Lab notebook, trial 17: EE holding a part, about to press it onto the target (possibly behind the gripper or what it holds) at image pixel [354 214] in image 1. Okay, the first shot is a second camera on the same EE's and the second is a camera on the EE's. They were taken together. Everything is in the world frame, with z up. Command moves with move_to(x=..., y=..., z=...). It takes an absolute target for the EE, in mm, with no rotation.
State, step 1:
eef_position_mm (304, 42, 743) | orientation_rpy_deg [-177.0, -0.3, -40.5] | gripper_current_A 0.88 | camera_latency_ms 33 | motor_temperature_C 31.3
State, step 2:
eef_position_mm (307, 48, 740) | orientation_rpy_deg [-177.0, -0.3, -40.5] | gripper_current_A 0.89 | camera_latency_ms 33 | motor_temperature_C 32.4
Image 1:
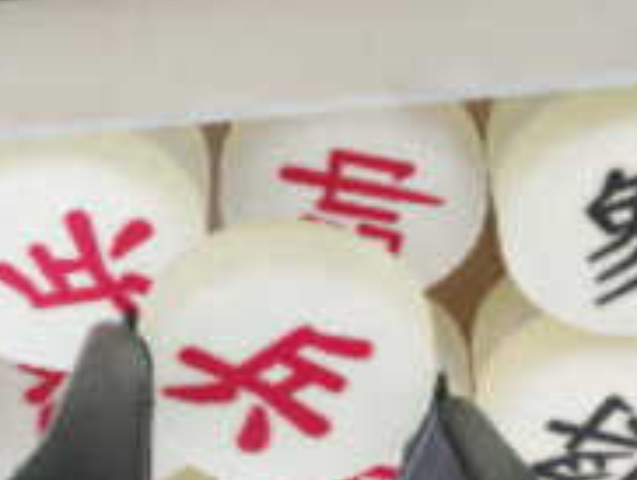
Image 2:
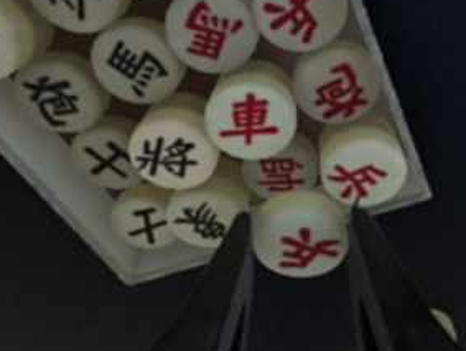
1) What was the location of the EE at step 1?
(304, 42, 743)
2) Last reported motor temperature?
32.4 C
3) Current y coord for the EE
48
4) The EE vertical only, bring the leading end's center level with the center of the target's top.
move_to(x=307, y=48, z=722)
